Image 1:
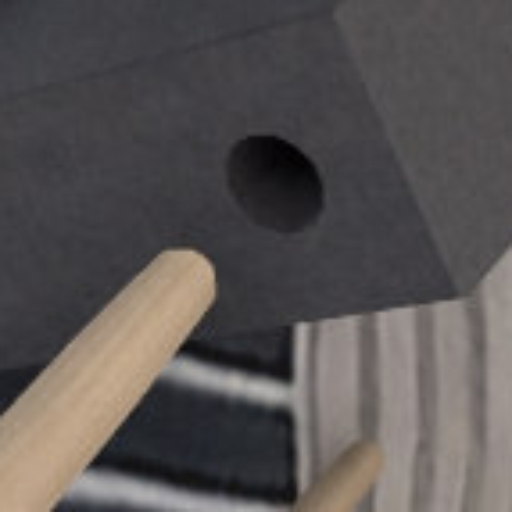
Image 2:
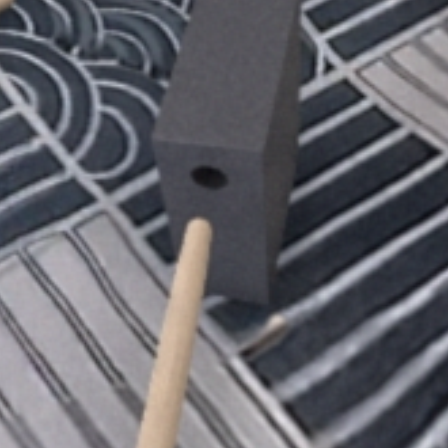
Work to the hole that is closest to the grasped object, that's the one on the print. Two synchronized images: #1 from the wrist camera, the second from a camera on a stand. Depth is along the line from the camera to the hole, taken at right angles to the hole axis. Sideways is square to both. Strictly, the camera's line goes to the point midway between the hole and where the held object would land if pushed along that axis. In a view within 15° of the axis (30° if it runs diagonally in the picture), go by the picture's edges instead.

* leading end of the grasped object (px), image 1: (192, 270)
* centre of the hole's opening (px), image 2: (209, 177)
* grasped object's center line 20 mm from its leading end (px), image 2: (179, 331)
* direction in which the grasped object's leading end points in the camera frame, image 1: [0.52, -0.56, 0.64]
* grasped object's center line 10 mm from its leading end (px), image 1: (105, 370)
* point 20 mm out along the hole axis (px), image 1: (90, 362)
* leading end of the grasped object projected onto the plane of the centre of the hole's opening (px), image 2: (212, 179)
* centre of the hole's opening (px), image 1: (274, 184)
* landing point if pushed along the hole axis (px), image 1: (273, 191)
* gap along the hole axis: 9.2 mm
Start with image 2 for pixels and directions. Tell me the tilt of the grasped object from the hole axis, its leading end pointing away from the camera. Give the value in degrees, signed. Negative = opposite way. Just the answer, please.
2
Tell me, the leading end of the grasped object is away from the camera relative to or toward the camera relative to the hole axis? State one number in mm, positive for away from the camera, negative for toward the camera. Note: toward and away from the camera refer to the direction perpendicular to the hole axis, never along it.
0.2
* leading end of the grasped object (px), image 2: (200, 223)
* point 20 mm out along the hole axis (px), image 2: (183, 277)
